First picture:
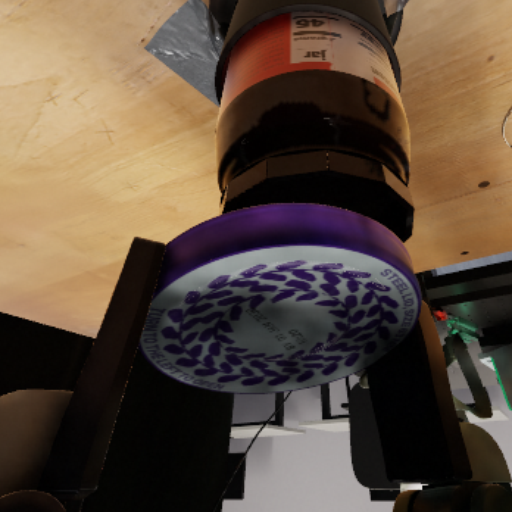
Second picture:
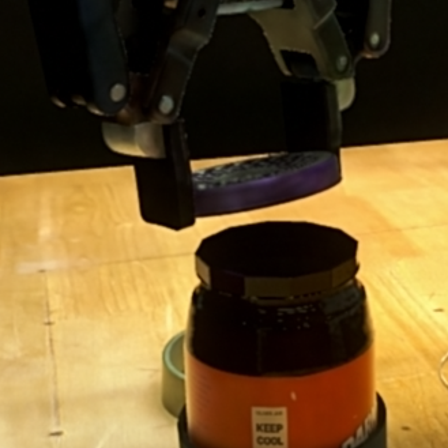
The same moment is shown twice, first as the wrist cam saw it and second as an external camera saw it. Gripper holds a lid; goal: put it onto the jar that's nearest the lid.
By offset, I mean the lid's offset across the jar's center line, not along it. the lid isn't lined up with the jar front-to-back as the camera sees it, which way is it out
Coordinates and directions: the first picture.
forward, toward the camera
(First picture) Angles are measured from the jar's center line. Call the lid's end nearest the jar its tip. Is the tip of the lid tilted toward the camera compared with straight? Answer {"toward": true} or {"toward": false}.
{"toward": false}
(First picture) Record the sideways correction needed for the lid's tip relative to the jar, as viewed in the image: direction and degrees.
Right, 5.9°
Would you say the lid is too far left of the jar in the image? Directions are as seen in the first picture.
Yes
